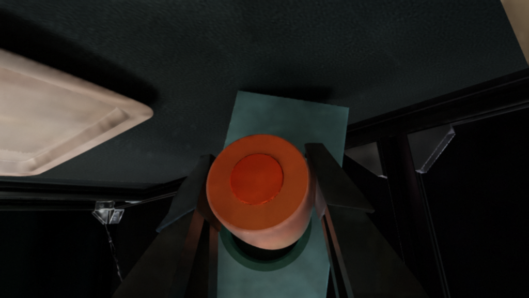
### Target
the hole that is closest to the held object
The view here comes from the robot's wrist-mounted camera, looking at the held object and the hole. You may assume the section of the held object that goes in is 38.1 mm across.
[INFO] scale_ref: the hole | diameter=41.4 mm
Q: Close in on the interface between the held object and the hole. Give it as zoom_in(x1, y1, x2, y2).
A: zoom_in(180, 98, 380, 298)
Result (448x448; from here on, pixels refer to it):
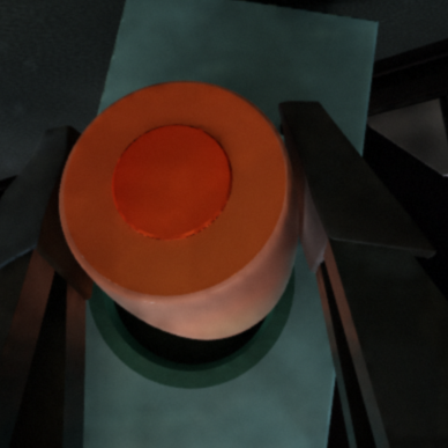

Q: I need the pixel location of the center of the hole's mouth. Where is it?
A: [189, 274]

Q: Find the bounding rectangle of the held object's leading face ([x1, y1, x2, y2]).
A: [124, 170, 293, 340]

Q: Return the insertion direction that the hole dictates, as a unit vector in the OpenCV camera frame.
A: [0.05, 0.28, 0.96]

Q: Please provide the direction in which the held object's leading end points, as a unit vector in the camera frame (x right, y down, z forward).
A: [0.17, 0.47, 0.87]

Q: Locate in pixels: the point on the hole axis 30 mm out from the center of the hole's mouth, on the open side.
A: [181, 271]

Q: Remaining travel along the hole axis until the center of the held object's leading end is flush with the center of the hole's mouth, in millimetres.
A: Hard to tell when looking along the axis: probably 2 to 17 mm. A look from the side would help.

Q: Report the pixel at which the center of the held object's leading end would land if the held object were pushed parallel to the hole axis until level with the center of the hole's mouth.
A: [208, 252]

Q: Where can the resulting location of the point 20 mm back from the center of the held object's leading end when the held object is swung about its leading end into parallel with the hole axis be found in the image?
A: [204, 243]

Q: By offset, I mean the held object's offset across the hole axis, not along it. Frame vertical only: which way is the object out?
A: Toward the top

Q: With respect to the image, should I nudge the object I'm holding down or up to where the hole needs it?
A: down

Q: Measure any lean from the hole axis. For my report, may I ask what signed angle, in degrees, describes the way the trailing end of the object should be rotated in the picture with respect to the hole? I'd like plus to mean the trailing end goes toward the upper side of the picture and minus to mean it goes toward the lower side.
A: -12°

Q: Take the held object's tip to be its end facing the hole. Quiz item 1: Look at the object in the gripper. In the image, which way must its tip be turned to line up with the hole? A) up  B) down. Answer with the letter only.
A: A

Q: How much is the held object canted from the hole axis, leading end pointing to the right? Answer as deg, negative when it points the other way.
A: 7

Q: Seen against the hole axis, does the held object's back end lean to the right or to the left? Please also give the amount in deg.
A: 7° left
